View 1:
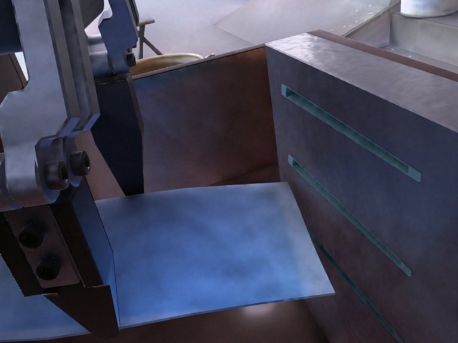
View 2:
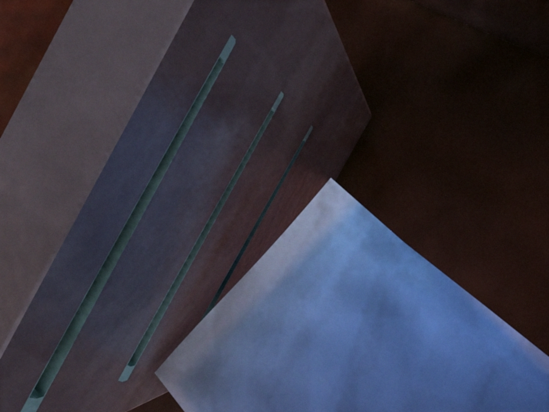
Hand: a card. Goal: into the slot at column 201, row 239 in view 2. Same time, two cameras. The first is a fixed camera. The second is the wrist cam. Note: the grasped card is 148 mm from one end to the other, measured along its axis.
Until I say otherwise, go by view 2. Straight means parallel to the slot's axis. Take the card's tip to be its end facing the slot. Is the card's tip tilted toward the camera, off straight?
No.
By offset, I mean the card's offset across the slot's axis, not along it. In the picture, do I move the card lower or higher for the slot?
Move it higher in the picture.
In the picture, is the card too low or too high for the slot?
It's too low in the picture.
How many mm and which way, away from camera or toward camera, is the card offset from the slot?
12 mm away from the camera.
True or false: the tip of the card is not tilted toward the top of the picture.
False
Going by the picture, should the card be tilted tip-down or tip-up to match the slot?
tip-down
